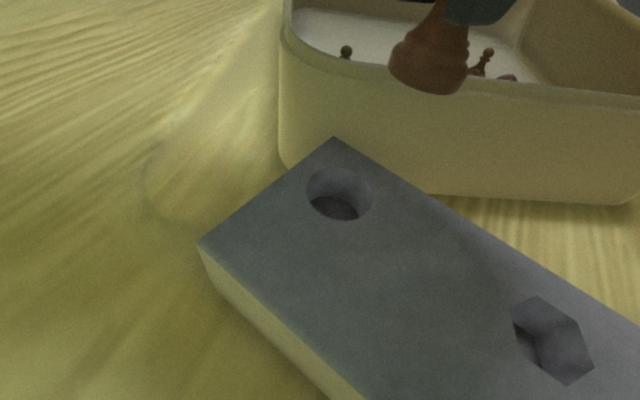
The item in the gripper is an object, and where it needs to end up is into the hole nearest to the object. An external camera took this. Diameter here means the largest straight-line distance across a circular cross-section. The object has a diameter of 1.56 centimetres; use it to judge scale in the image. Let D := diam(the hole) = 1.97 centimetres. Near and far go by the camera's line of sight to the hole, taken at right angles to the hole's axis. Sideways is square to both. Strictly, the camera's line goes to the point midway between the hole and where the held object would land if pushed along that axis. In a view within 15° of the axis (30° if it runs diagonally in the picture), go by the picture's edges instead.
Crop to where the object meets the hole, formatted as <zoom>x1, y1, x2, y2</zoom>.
<zoom>190, 0, 470, 280</zoom>
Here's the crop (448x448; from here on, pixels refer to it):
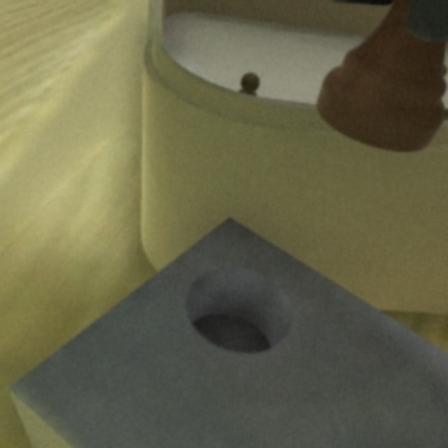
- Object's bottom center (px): (371, 124)
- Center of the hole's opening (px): (239, 307)
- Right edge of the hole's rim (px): (291, 326)
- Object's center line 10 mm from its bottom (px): (410, 38)
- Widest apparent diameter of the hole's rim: 109 px
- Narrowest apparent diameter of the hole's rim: 82 px
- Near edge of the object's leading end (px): (366, 146)
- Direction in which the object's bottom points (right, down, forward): [-0.19, 0.68, 0.70]
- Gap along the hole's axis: 34.6 mm
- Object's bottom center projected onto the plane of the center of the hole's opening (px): (295, 294)
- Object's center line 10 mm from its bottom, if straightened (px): (408, 41)

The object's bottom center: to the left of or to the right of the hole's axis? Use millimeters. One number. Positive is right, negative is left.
8.7

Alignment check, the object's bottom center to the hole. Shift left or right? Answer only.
Left

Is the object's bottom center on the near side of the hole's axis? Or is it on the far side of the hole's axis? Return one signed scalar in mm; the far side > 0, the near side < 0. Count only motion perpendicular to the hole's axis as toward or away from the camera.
7.6

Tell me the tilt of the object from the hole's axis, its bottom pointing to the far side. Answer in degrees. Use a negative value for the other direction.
-8

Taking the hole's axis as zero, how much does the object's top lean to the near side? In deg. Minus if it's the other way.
-8
